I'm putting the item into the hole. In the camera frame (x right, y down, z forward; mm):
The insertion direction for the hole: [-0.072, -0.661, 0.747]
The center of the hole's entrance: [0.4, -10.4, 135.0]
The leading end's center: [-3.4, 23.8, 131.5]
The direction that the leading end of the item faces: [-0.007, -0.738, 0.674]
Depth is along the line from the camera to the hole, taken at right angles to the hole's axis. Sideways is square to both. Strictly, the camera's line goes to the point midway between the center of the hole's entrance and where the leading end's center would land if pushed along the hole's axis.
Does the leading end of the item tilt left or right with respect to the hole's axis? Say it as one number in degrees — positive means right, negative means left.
4

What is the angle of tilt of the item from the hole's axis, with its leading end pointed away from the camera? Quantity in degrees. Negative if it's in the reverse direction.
-6

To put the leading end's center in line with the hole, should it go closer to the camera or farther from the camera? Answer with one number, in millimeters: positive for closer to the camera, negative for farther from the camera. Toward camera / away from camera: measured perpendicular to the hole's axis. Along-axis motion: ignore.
23.0

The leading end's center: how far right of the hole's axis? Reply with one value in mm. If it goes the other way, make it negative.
-7.0
